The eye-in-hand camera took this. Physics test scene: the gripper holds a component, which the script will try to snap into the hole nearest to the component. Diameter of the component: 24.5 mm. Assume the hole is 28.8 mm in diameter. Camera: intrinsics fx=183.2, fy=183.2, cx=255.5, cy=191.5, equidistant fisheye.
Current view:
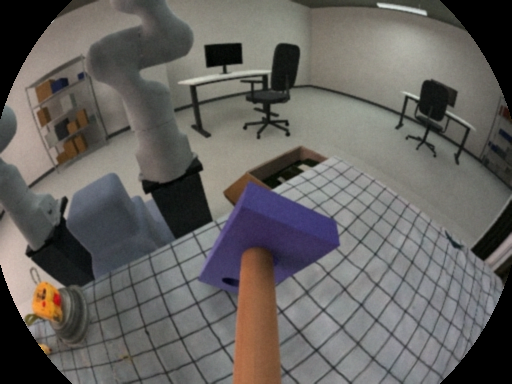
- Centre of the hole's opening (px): (261, 260)
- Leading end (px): (257, 257)
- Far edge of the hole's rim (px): (260, 267)
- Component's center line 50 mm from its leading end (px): (257, 315)
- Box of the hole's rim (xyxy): [245, 251, 278, 267]
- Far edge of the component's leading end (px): (256, 266)
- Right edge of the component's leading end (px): (272, 257)
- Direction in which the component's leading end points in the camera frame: [0.01, -0.48, 0.88]
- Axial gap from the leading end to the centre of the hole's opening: 3.3 mm
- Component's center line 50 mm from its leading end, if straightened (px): (245, 318)
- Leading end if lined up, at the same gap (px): (261, 263)
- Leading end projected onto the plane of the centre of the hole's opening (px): (257, 253)
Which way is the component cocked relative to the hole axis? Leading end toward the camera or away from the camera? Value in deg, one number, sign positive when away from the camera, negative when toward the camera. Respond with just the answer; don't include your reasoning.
14
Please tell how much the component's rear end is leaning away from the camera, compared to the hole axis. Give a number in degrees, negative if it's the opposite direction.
-14
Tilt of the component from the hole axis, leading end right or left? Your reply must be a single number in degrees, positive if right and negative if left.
-8
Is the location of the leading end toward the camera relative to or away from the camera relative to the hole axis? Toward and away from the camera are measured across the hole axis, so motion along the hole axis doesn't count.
Toward
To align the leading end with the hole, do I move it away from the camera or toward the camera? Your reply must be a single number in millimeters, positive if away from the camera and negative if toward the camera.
11.0
